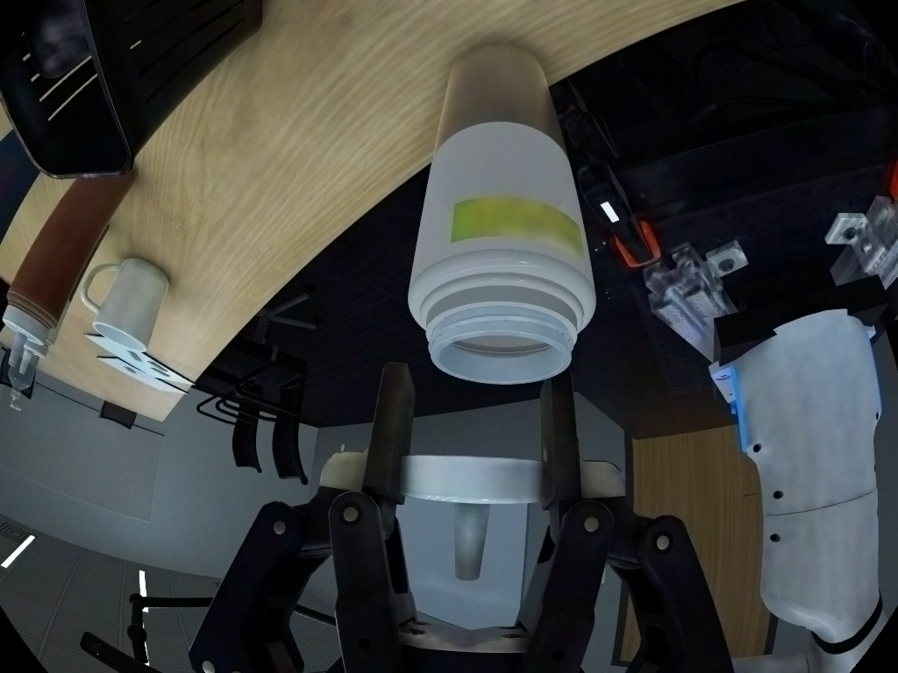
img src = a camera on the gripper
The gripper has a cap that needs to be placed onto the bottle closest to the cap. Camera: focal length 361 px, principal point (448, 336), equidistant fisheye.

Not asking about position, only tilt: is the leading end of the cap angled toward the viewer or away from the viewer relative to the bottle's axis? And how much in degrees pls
Toward, 2°
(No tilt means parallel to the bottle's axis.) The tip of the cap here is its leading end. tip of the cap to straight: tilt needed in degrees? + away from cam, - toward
+2°
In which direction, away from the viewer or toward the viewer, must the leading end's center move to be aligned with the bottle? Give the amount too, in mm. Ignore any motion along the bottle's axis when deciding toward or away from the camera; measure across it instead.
Toward, 20.4 mm
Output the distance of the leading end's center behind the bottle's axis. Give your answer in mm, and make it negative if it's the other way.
20.4
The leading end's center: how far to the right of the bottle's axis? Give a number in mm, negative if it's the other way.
-5.6
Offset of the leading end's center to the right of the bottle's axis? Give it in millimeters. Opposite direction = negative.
-5.6
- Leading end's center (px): (474, 461)
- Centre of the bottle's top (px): (500, 363)
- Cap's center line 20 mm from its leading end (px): (470, 532)
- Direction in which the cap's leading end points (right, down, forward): [0.06, -0.92, 0.40]
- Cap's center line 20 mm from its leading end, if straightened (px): (469, 532)
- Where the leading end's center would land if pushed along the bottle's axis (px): (478, 387)
